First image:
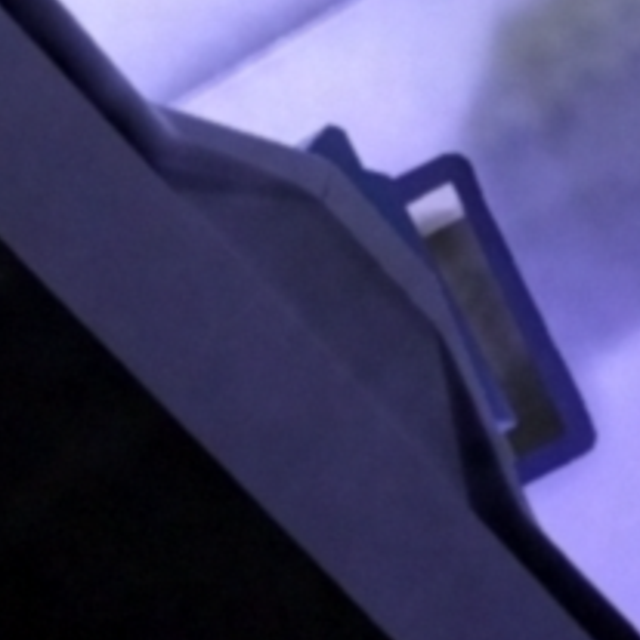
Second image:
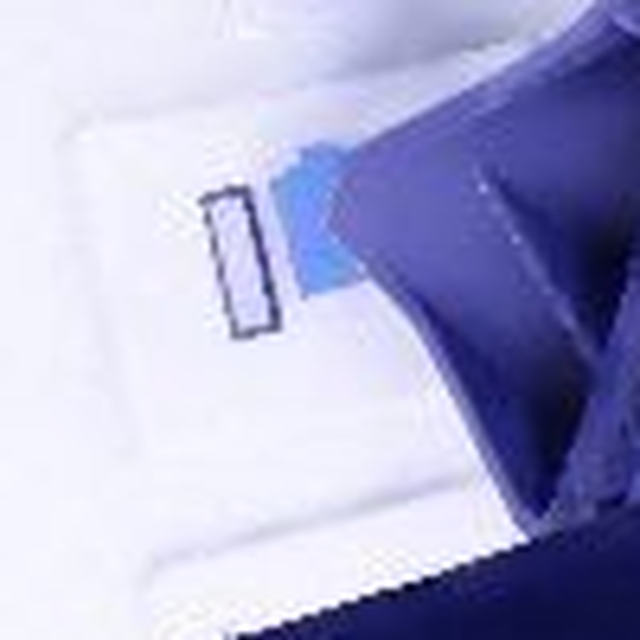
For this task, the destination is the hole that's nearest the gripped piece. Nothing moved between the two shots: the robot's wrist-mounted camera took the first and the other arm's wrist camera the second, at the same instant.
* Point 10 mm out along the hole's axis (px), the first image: [404, 319]
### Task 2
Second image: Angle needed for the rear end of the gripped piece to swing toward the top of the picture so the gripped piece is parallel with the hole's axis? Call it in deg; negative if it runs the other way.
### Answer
1
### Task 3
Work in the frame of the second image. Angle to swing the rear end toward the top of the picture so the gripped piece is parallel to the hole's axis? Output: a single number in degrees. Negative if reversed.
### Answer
1
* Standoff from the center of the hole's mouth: 13 mm
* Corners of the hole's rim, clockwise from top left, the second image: [208, 202], [245, 195], [274, 321], [237, 329]
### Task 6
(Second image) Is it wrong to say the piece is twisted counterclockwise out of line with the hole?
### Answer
No
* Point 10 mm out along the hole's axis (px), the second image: [280, 238]
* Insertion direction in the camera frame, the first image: [0.46, 0.09, 0.89]
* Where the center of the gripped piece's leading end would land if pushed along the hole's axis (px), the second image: [249, 268]
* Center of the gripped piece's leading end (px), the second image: [300, 237]
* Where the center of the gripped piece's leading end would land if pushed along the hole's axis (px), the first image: [484, 335]
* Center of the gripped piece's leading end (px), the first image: [410, 322]
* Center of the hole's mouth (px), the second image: [241, 262]
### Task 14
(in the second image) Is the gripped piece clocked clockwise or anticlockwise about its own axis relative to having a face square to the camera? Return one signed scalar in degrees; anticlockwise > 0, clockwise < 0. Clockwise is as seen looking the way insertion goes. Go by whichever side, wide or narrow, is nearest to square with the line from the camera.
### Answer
-11
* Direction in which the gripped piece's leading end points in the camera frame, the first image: [0.45, 0.08, 0.89]
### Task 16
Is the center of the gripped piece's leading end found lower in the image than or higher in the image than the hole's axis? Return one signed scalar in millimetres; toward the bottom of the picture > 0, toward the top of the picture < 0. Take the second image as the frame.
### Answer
1
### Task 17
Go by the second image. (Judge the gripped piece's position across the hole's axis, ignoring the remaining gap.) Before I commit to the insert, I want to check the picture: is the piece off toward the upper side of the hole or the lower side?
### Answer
It's off toward the lower side in the picture.
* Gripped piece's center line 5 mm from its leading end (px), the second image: [320, 224]
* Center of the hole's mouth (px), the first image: [461, 329]
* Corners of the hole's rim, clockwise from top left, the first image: [357, 227], [449, 176], [569, 433], [473, 483]
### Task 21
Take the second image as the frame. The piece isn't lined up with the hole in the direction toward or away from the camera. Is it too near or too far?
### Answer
Too far
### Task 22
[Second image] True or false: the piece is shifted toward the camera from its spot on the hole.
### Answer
False
